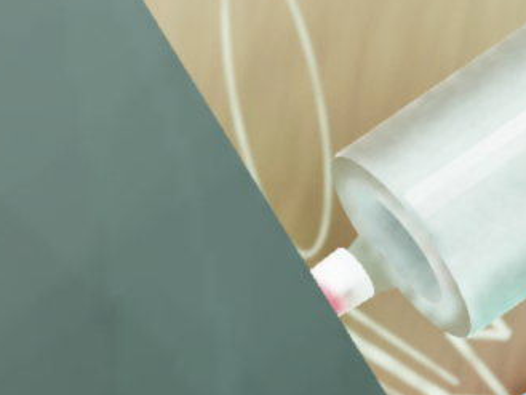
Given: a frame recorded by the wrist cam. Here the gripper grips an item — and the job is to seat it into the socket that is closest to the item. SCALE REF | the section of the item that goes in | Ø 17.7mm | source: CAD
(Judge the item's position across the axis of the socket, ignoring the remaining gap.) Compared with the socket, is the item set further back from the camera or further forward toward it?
Further back

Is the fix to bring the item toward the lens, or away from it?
Toward the lens, 4 mm.

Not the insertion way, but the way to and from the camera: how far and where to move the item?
4 mm closer to the camera

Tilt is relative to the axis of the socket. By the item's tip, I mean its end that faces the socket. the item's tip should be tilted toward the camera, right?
yes
